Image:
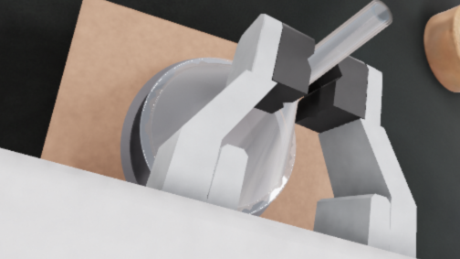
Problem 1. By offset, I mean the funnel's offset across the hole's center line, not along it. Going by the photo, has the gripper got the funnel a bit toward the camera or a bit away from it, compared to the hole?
A bit toward the camera, 2 mm.
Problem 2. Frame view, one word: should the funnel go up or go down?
down
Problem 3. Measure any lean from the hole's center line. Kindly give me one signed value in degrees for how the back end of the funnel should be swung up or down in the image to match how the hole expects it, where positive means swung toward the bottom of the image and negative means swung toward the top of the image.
+11°
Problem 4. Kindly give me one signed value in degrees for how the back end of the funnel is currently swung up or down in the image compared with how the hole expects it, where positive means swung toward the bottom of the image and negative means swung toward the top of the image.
-11°
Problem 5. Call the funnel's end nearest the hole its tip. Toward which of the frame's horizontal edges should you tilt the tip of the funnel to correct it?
Toward the top edge
